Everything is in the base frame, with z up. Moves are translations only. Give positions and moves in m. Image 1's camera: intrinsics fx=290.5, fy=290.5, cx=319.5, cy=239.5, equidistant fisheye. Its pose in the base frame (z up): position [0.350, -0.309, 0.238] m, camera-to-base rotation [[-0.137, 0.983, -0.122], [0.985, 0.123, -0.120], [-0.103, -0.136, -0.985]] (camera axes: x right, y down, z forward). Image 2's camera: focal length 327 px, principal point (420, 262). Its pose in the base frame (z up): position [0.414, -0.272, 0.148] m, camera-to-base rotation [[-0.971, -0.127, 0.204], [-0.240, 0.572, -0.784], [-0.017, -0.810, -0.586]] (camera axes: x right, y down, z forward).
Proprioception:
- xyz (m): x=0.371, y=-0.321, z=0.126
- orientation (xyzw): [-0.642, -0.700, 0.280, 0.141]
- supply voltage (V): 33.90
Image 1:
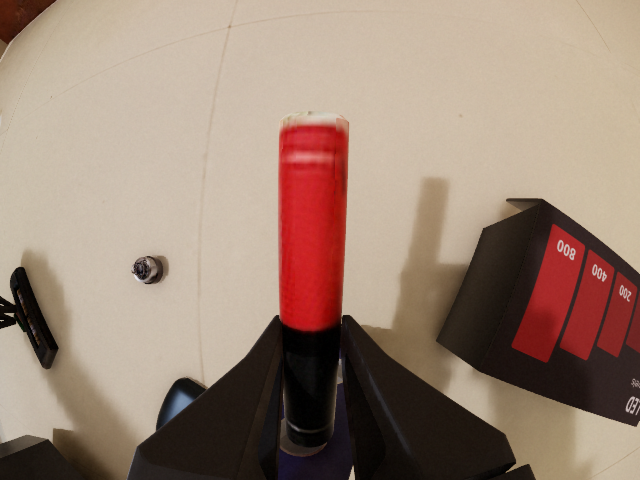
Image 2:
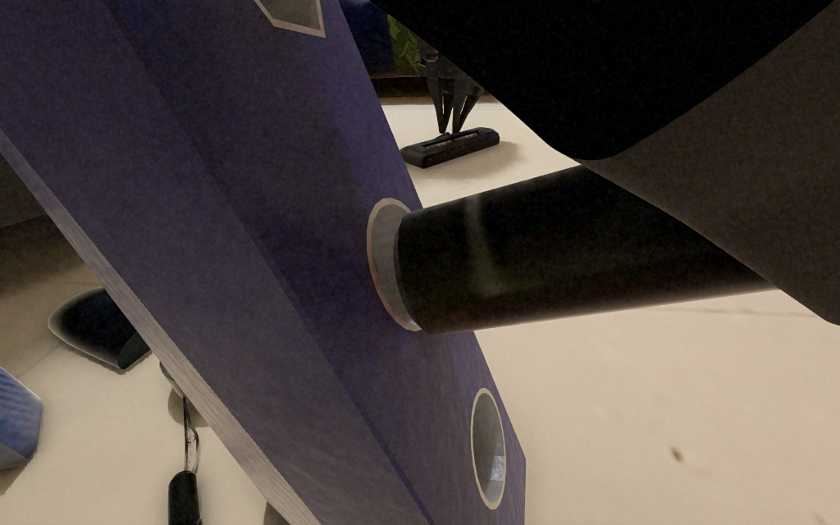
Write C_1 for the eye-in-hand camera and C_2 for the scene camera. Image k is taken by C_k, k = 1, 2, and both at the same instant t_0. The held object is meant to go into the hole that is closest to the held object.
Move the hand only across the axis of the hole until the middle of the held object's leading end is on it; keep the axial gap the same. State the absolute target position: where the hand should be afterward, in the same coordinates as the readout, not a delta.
x=0.371, y=-0.325, z=0.127
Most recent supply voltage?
33.90 V
